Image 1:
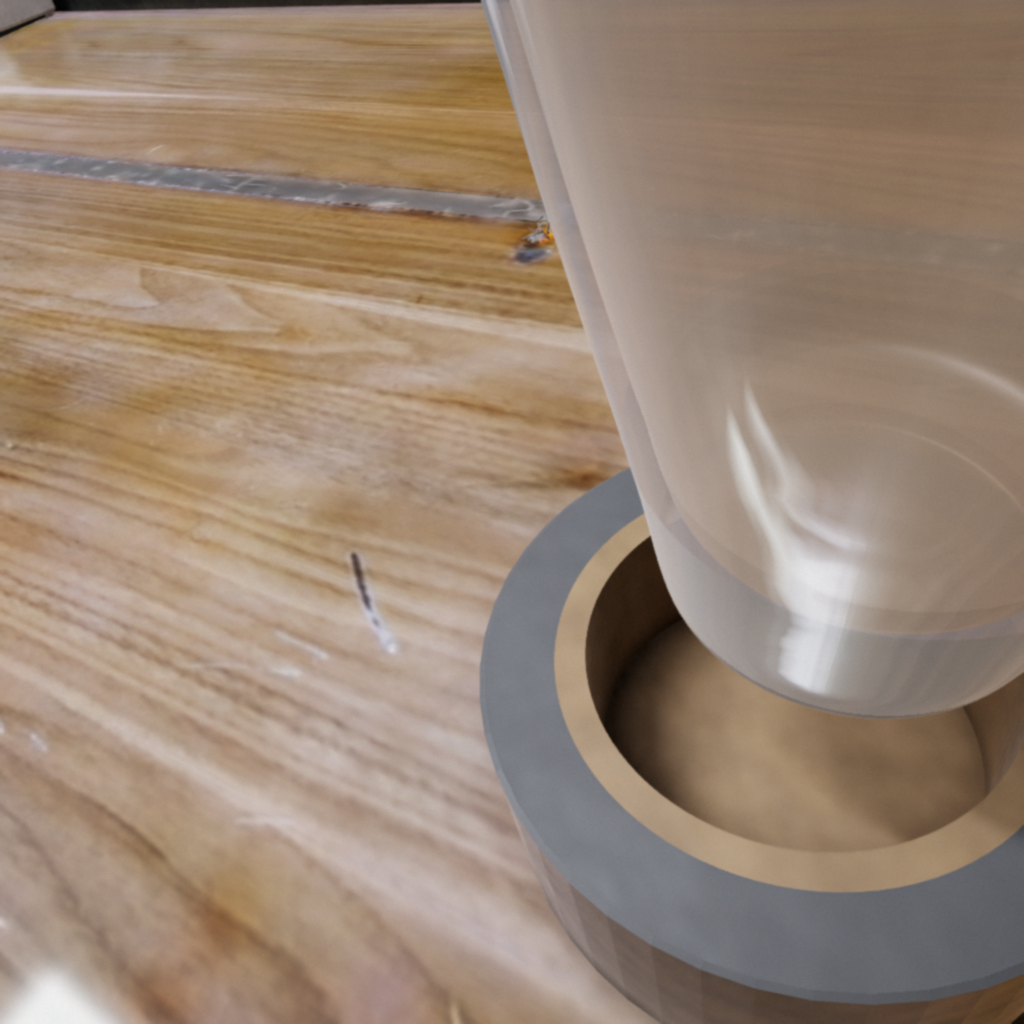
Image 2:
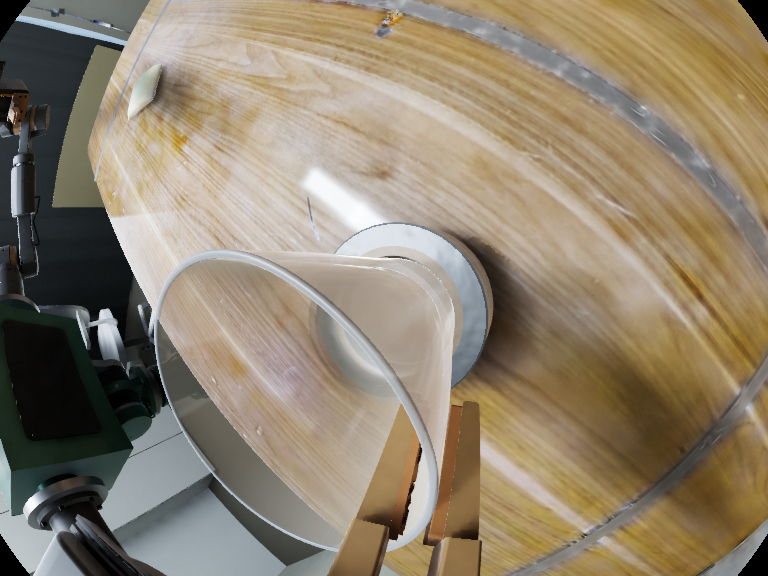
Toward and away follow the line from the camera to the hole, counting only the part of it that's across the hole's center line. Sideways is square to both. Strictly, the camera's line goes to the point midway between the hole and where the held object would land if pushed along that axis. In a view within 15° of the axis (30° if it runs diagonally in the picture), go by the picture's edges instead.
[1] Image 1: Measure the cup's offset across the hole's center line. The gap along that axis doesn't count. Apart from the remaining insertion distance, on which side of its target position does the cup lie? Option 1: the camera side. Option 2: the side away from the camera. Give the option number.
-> 2
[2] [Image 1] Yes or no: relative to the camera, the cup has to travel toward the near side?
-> Yes
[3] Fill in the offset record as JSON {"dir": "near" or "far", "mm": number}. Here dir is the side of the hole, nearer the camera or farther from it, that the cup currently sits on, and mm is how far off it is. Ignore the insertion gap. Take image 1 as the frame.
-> {"dir": "far", "mm": 8.7}
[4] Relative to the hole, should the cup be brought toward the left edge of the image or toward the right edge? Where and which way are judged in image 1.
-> It should be brought toward the left edge.
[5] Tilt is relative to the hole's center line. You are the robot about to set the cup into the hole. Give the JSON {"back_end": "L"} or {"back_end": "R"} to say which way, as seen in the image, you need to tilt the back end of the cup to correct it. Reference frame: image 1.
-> {"back_end": "L"}
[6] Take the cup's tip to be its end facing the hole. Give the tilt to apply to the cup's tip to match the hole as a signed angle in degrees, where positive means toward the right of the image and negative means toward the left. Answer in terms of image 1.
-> +3°
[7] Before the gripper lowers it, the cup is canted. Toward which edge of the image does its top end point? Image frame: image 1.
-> Right
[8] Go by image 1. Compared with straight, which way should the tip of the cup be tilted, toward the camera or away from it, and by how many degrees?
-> Toward the camera, 5°
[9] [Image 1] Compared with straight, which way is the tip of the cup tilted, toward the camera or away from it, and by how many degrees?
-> Away from the camera, 5°
